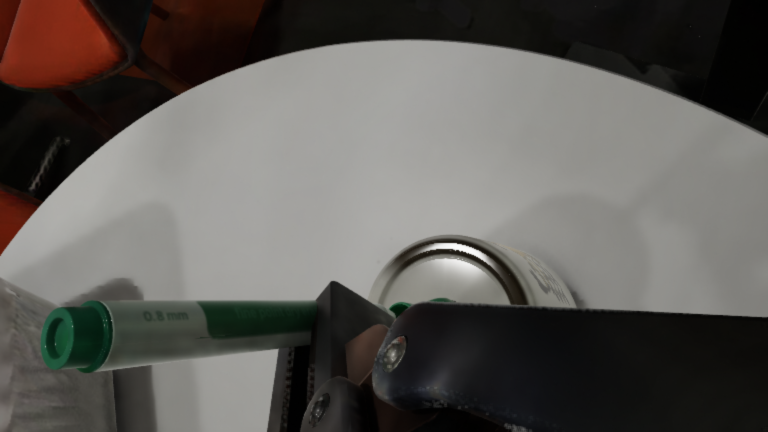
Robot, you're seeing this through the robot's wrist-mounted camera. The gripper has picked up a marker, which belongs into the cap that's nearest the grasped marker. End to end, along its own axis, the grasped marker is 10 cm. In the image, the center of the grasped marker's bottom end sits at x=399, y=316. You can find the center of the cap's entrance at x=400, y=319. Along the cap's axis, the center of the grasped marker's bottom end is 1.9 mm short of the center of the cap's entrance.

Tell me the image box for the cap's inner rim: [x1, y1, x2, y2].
[386, 304, 413, 334]
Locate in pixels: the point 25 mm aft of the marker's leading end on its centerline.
x=355, y=319
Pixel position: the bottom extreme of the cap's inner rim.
x=398, y=334
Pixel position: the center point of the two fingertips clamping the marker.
x=341, y=329
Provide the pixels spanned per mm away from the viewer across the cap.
2.9
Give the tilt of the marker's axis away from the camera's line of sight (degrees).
28
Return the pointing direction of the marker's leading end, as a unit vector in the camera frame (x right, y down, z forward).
[0.50, 0.14, 0.85]
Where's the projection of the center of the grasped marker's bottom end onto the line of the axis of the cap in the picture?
x=397, y=318
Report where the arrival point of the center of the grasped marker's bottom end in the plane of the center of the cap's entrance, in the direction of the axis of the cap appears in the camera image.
x=401, y=316
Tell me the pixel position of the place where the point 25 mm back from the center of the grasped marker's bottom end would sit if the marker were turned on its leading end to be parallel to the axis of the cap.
x=362, y=312
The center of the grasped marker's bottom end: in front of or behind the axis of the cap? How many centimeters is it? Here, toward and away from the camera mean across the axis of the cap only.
0.0 cm
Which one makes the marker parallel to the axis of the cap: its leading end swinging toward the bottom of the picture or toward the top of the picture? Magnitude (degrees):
5° down
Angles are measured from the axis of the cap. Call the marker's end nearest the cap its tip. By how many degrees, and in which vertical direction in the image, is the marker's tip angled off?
5° up
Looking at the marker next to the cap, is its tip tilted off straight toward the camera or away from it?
Its tip is tilted off toward the camera.
